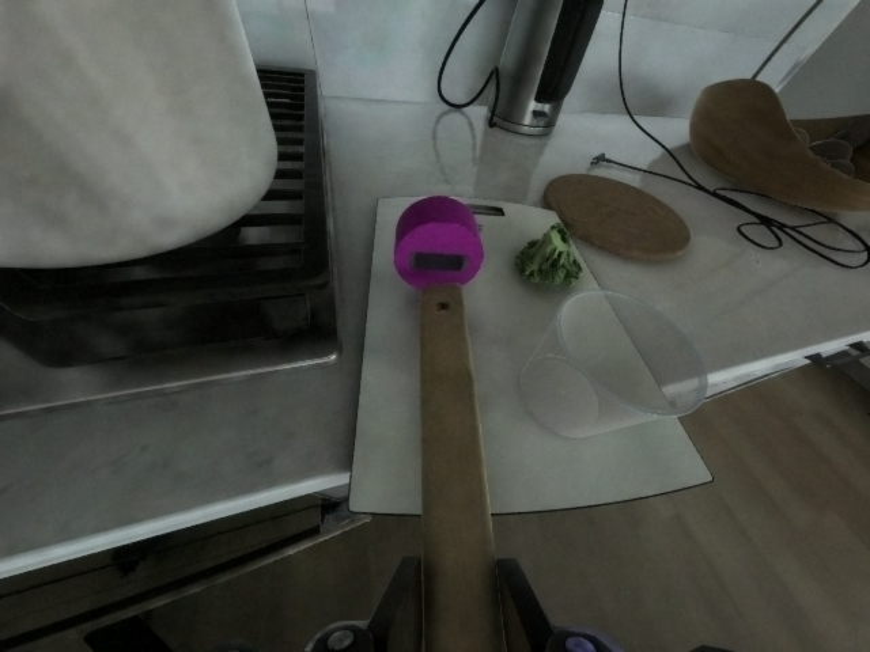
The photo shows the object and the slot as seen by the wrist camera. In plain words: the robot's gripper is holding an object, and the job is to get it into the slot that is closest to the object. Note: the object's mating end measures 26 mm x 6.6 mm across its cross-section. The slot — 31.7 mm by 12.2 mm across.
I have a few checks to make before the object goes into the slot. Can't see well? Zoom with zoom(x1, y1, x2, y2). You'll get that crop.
zoom(310, 190, 570, 450)
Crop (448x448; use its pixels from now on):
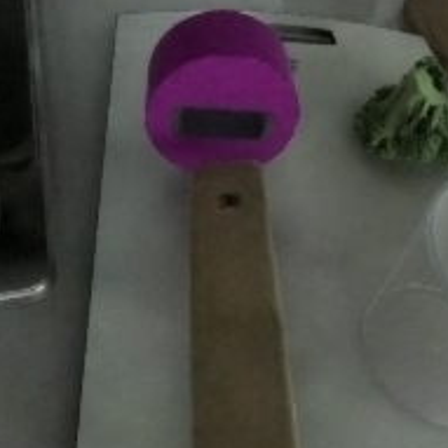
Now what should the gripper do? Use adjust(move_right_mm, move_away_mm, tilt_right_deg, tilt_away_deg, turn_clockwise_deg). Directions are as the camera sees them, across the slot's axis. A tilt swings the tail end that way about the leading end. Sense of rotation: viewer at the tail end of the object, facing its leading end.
adjust(-0.4, -7.4, 0, 1, 13)
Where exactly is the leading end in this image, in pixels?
(226, 165)
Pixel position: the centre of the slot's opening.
(222, 124)
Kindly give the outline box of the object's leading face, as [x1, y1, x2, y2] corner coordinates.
[195, 156, 256, 173]
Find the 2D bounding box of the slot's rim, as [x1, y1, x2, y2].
[177, 108, 268, 139]
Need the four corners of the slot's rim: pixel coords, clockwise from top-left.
(179, 108), (268, 113), (261, 139), (177, 134)
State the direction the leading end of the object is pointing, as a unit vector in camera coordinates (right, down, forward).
[-0.03, -0.81, 0.59]
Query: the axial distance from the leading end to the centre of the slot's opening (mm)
13.4 mm
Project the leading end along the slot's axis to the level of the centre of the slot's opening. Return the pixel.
(224, 139)
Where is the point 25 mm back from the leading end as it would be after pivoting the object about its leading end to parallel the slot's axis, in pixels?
(230, 220)
